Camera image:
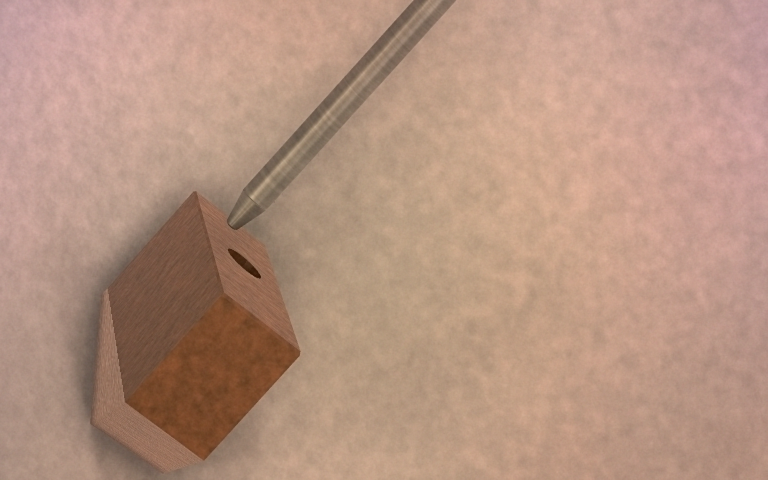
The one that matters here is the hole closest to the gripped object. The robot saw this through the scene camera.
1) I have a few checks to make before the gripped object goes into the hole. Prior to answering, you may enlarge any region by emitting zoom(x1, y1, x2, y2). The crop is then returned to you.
zoom(150, 120, 350, 320)
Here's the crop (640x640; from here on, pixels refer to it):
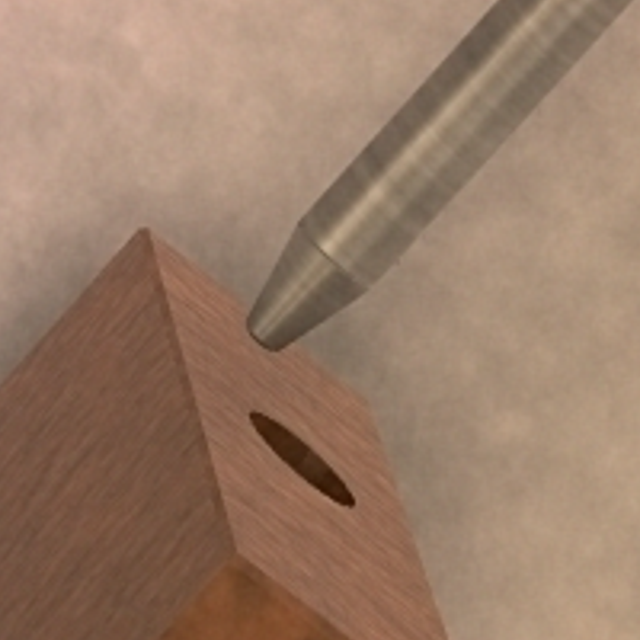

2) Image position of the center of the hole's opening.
(302, 459)

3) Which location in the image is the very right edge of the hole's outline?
(355, 506)

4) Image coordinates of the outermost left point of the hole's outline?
(249, 411)

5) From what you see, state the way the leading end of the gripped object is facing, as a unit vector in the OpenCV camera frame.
[-0.67, 0.73, 0.17]

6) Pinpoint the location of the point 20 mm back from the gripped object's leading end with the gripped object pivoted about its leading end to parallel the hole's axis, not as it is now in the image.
(479, 93)

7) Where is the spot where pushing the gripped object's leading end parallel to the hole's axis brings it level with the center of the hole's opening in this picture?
(214, 389)

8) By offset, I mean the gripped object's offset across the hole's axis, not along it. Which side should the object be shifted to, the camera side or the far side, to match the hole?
The far side, 2 mm.

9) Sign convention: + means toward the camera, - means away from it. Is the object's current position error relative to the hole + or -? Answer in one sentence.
The error is +.

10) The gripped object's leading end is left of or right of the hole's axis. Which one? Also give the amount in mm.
left, 7 mm

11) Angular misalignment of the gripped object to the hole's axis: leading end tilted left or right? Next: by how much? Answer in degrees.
0°
